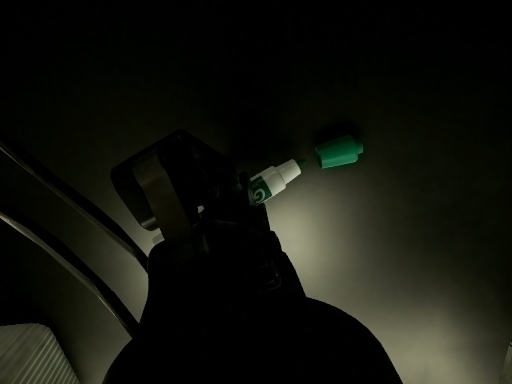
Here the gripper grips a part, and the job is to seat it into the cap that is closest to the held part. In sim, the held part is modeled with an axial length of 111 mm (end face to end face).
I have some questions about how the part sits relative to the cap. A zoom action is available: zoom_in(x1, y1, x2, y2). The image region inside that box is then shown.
zoom_in(240, 120, 340, 220)
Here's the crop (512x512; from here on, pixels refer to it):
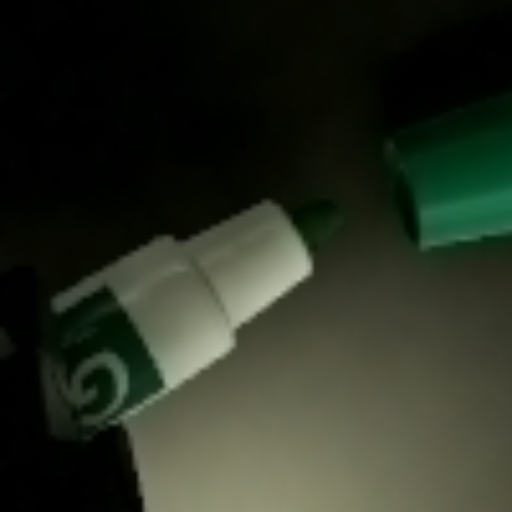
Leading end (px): (335, 208)
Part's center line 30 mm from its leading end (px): (140, 327)
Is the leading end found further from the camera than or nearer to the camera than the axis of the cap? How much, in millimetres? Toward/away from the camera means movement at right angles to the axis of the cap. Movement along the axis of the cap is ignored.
Unclear from this view: somewhere between 12.0 mm nearer and 6.0 mm further. A closer look or another angle would help.
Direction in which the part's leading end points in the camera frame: [0.85, -0.52, 0.07]
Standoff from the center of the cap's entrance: 9.2 mm
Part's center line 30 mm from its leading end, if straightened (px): (113, 267)
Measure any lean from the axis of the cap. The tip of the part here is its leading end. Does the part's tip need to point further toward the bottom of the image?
Yes
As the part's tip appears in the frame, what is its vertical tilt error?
Tip tilted up
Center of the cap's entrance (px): (402, 191)
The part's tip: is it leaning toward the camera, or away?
away
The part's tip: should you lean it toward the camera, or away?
toward
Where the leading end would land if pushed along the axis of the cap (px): (404, 190)
